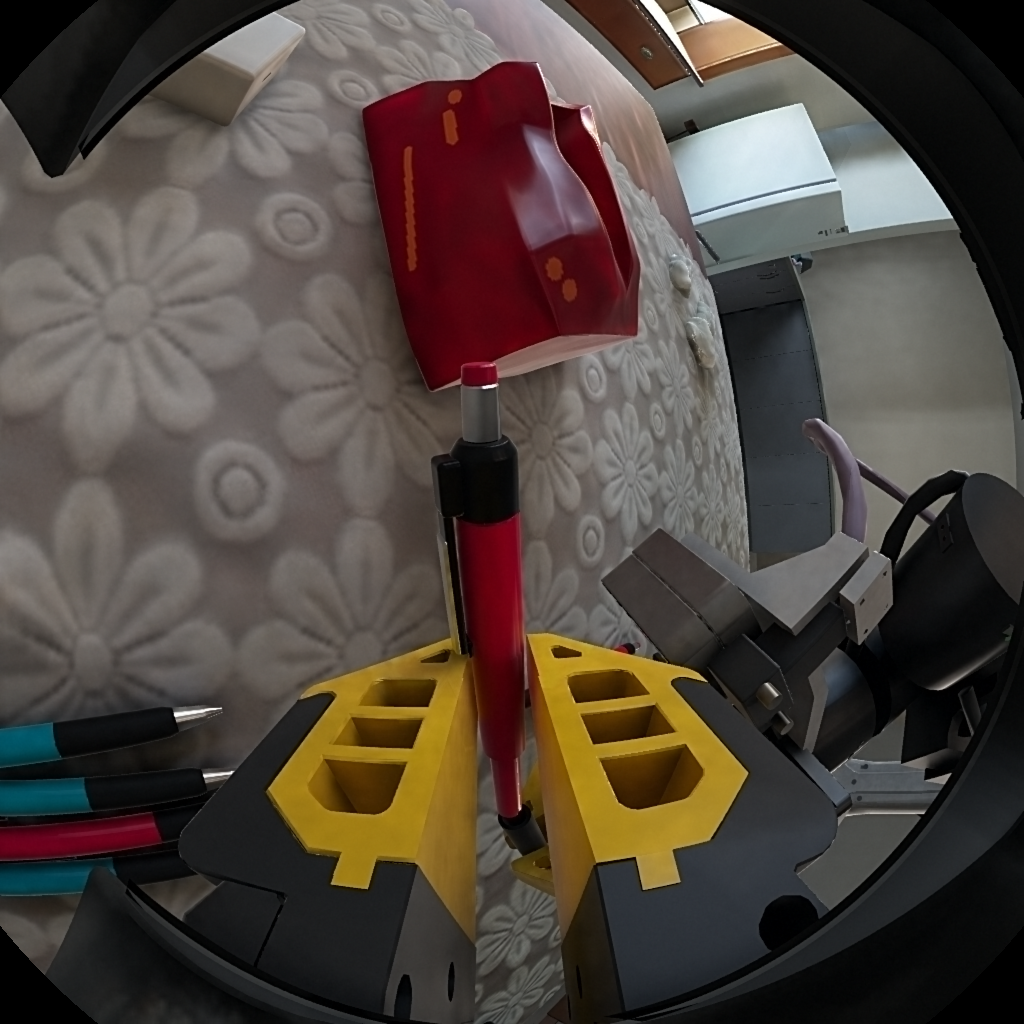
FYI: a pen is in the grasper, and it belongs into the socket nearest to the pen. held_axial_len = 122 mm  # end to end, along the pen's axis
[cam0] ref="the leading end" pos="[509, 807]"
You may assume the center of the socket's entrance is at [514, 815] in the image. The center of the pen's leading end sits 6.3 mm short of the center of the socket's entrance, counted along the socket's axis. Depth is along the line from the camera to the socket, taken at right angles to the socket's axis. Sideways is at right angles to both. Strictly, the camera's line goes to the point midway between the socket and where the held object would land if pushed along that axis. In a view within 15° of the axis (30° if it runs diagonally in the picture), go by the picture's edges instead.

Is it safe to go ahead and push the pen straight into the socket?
No. Tilt the pen's tail end 10° left and 7° farther from the camera, pivoting on its leading end. Then slide it straight in.
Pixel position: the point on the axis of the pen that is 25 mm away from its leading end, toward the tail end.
[505, 765]
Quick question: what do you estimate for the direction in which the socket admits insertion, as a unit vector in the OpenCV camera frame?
[0.24, 0.88, 0.40]
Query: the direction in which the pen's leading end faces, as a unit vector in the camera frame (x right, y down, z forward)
[0.03, 0.90, 0.43]
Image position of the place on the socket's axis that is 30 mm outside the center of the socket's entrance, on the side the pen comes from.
[486, 767]
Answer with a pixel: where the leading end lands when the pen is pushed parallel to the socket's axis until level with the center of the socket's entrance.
[514, 815]
